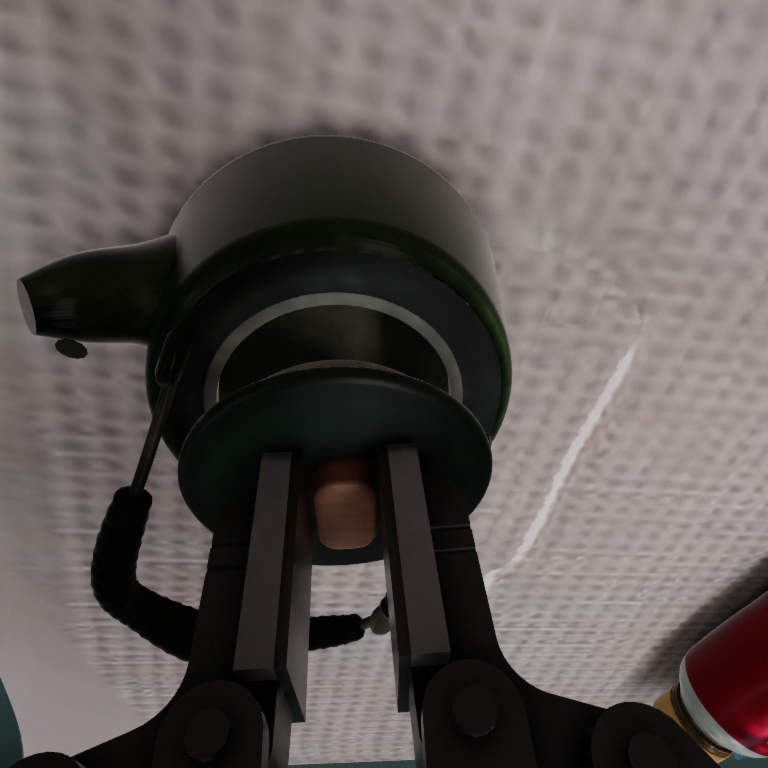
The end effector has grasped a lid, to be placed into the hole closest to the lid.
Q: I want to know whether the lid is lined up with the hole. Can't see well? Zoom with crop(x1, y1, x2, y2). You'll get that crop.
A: crop(90, 190, 540, 640)
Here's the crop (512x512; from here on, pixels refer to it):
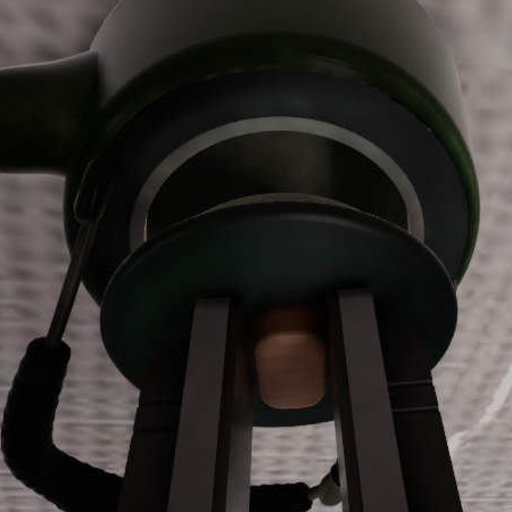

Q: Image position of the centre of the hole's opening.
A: (280, 250)

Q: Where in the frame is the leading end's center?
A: (282, 283)

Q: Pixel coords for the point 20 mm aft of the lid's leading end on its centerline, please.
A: (284, 374)

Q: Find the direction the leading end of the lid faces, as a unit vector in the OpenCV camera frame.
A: [-0.08, -0.69, 0.72]

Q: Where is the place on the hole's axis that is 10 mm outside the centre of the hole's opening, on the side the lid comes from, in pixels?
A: (281, 282)

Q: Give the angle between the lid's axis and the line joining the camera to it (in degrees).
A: 49°

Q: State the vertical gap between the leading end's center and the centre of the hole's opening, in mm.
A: 11 mm

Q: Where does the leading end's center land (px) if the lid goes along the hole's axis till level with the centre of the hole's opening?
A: (281, 249)

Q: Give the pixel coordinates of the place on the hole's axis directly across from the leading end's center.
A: (281, 284)

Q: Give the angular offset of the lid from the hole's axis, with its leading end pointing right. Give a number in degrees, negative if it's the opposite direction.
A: 1

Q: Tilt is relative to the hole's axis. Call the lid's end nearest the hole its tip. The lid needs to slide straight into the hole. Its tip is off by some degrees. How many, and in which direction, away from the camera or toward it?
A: 8 degrees, toward the camera.

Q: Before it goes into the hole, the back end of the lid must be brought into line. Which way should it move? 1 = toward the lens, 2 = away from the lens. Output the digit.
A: 1

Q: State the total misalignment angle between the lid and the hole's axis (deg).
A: 8°
